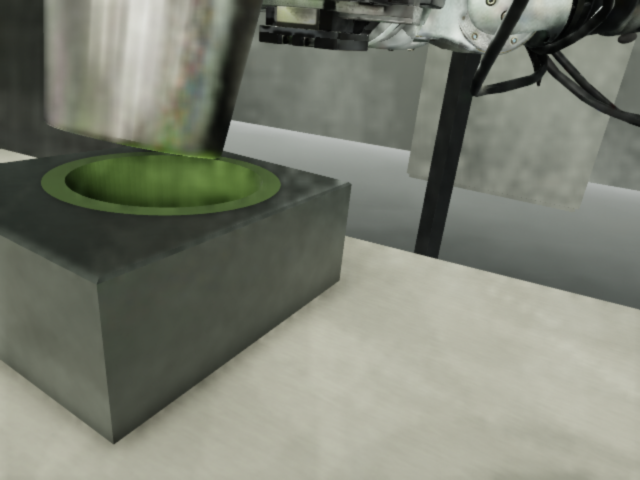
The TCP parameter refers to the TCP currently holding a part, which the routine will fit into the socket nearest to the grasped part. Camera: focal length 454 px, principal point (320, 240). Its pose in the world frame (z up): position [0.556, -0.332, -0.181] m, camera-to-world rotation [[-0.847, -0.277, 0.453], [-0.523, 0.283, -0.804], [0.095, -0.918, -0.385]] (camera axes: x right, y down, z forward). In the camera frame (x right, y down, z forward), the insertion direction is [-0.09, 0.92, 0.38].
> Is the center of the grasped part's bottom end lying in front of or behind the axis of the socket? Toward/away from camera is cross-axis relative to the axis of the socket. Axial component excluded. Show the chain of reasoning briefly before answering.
Lower end at (138, 141), socket at (169, 176)
Gap along the axis ≈ 7.4 mm
Pushed straight in, it lands at (140, 168)
Its miss has a component of 8.5 px away from the viewer
Scale that way ≈ 0.98 px/mm
Offset = 8.5 / 0.98 = 8.7 mm
Answer: Behind
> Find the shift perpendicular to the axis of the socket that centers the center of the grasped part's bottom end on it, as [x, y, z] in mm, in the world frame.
[-11.5, -0.3, 0.0]
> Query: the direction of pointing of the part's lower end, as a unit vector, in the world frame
[0.01, 0.23, -0.97]
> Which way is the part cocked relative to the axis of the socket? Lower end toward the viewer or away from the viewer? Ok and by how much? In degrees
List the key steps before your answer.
If it were straight, the part would be seen about 78° from end-on
It's seen about 86° from end-on
Its tail end leans 86 - 78 = 8° away from the viewer, so its lower end points toward the viewer
Answer: Toward, 8°
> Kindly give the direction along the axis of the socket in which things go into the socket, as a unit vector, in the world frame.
[0.00, 0.00, -1.00]
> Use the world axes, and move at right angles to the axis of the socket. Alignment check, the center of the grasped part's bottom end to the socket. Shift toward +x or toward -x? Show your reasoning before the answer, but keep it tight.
Move to the right ≈ 7.5 mm, along [-0.63, -0.77, 0.00]
Move away from the viewer ≈ -8.7 mm, along [0.77, -0.63, 0.00]
x: 7.5 × -0.63 + -8.7 × 0.77 = -11.4 mm
Answer: -x
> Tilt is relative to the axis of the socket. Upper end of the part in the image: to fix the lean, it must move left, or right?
left
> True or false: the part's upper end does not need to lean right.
true
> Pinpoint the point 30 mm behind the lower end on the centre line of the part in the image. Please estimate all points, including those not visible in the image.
(154, 26)
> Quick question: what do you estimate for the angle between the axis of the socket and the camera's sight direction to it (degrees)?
74°
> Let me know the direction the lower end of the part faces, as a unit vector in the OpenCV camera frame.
[-0.22, 0.96, 0.19]
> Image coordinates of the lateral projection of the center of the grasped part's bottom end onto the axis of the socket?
(168, 149)
